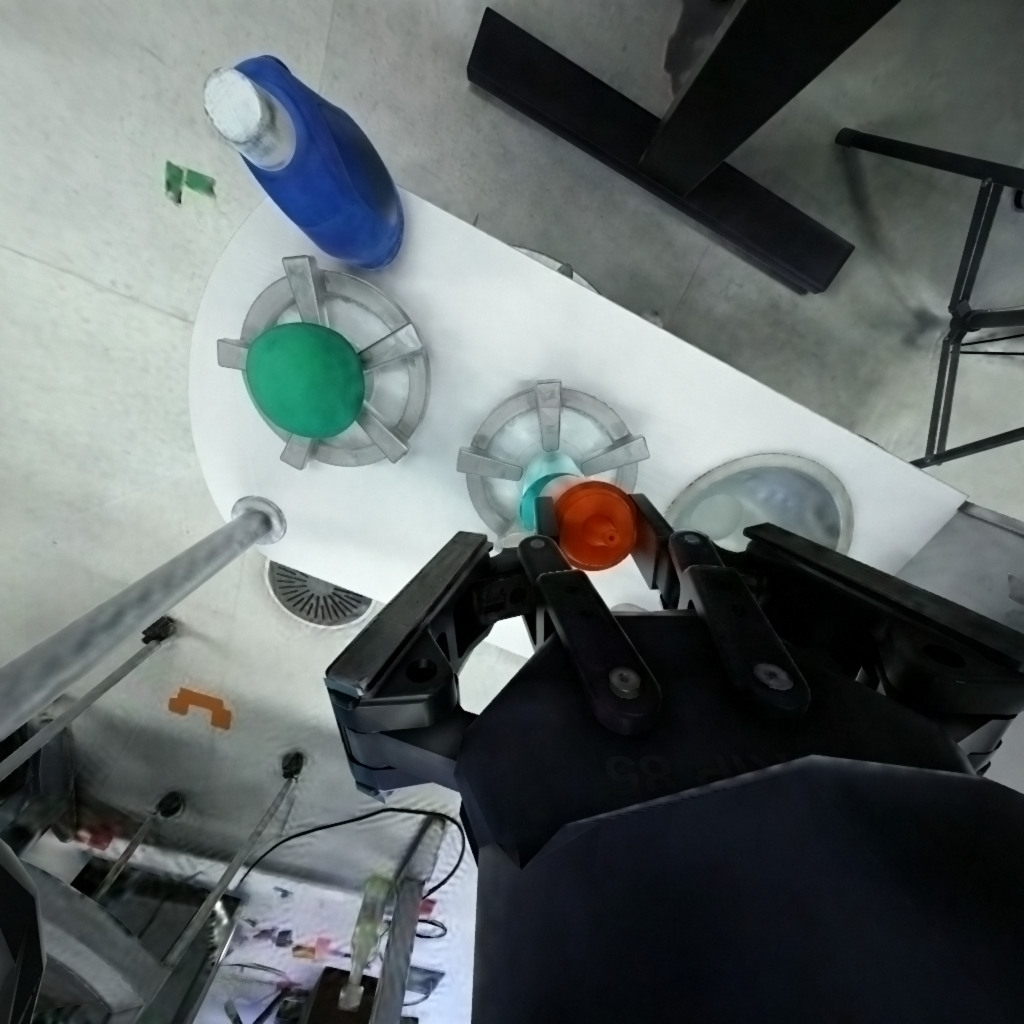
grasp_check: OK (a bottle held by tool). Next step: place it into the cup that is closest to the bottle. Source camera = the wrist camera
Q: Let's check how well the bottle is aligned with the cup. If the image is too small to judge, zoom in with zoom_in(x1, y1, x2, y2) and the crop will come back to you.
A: zoom_in(380, 350, 760, 730)
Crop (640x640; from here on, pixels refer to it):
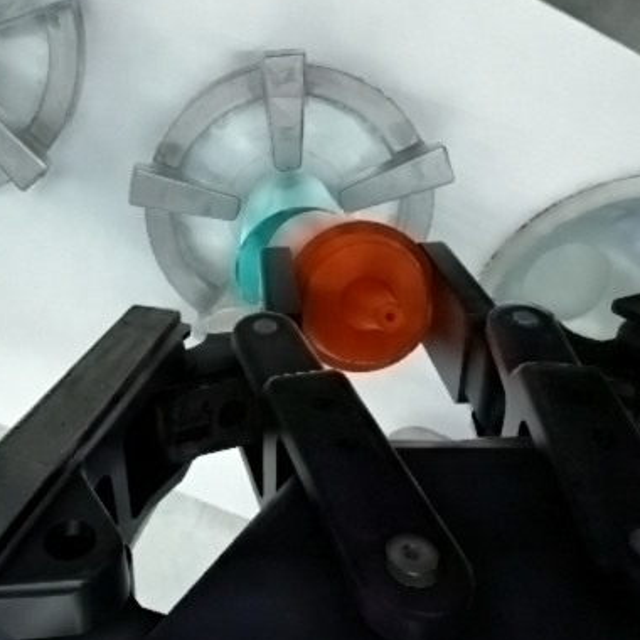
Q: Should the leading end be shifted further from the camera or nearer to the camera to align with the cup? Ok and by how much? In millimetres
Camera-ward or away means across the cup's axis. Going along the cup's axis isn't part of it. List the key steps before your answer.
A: Leading end at (315, 260), cup at (302, 271)
Gap along the axis ≈ 4.7 mm
Pushed straight in, it lands at (314, 255)
Its miss has a component of 12.3 px nearer to the camera
Scale that way ≈ 2.57 px/mm
Offset = 12.3 / 2.57 = 4.8 mm
Answer: Further, 4.8 mm
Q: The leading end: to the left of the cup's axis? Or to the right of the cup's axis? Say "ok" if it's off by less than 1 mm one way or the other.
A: Right
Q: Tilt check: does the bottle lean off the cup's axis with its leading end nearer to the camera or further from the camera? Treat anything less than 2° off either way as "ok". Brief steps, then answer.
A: If it were straight, the bottle would be seen about 23° from end-on
It's seen about 10° from end-on
Its back end leans 23 - 10 = 13° nearer to the camera, so its leading end points further from the camera
Answer: Further
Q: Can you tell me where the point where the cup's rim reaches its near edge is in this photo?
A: (287, 212)
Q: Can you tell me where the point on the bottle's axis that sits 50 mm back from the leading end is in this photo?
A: (332, 289)
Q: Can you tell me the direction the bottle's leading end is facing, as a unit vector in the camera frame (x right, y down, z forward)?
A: [0.04, -0.17, 0.98]
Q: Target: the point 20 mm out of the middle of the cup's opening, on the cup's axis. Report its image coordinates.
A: (307, 295)
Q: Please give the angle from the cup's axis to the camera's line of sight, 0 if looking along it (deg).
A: 24°
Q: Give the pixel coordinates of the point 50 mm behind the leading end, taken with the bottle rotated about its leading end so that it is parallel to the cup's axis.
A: (334, 327)
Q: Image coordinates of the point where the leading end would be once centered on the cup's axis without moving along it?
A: (303, 276)
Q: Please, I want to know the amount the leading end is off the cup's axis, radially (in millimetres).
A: 7.3 mm
